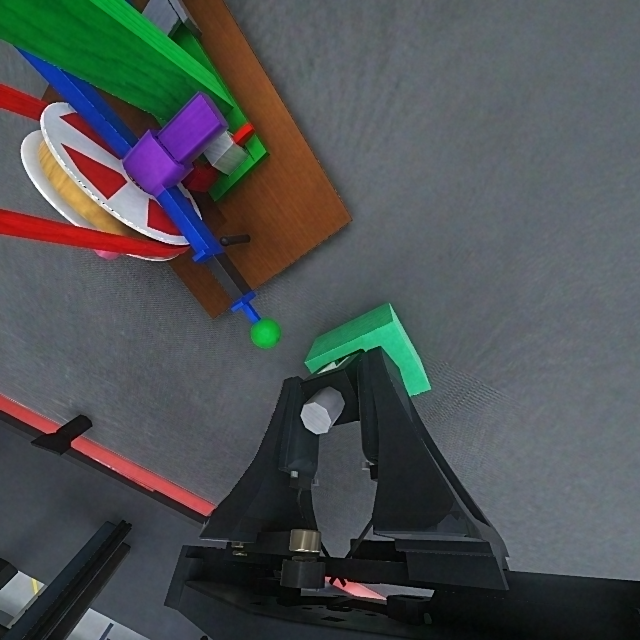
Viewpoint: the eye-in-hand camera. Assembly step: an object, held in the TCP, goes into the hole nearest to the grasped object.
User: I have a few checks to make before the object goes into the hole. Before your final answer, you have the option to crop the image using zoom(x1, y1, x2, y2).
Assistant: zoom(310, 300, 480, 470)
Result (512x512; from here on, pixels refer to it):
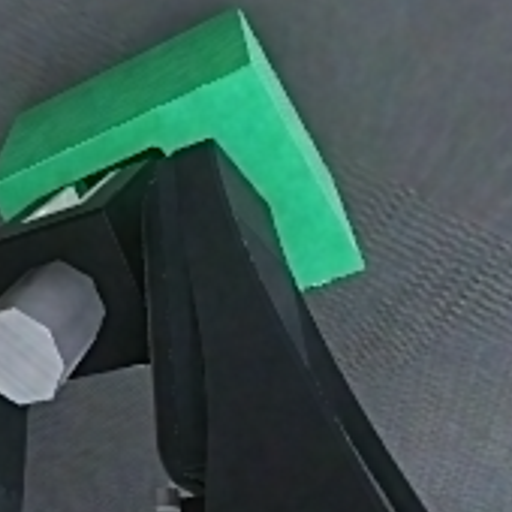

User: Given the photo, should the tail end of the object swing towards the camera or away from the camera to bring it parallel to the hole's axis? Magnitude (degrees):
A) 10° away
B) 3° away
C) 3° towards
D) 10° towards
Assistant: A

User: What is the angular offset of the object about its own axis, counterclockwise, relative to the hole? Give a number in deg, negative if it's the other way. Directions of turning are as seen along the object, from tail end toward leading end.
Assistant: -2

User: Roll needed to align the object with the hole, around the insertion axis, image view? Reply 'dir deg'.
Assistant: ccw 2

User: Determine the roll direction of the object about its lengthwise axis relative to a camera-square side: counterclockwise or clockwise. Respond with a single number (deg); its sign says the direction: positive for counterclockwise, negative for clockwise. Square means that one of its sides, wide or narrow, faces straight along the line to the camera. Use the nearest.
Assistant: -28

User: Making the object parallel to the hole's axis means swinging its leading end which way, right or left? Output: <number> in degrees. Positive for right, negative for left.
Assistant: -15

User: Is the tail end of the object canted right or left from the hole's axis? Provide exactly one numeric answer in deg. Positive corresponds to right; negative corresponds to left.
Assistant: -15

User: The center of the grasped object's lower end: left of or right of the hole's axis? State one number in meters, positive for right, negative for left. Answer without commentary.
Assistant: -0.0014

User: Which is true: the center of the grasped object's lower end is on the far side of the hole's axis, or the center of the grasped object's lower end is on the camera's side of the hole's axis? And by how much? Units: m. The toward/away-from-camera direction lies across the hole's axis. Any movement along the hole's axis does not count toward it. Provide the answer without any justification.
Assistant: Camera's side, 0.0023 m

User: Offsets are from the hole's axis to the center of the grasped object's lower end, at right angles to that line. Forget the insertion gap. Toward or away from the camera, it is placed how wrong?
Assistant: Too much toward the camera

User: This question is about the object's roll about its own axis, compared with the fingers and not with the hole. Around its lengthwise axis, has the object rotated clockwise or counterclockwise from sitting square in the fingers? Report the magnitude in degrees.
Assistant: 0°
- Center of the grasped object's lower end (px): (120, 237)
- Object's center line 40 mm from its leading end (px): (36, 333)
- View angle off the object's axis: 29°
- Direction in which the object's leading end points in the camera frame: [0.43, -0.15, 0.89]
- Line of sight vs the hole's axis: 34°
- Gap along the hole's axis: 0.0094 m
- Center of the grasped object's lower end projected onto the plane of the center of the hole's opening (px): (123, 211)
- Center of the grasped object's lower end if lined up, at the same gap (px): (125, 247)
